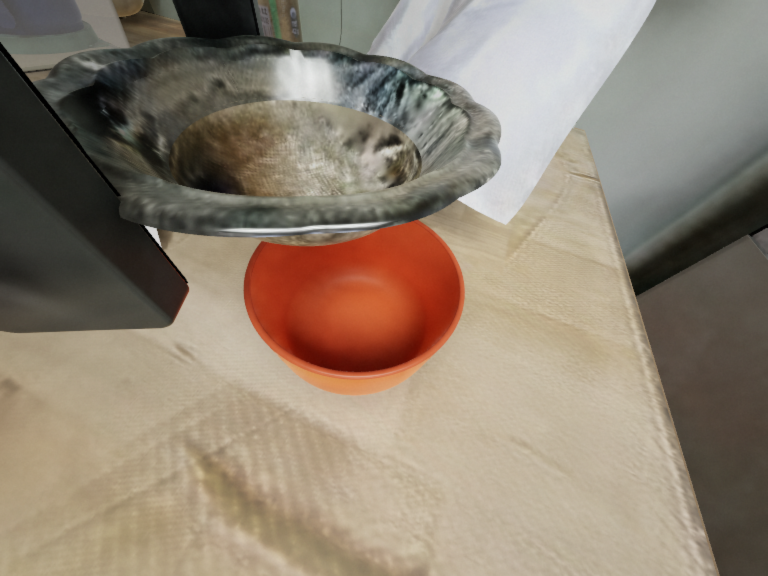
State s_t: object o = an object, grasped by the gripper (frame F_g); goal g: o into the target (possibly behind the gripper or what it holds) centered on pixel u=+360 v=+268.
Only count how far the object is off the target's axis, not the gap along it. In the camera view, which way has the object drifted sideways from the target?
To the left
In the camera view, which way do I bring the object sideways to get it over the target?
To the right
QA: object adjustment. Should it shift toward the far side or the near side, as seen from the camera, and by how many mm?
Near side, 13.9 mm
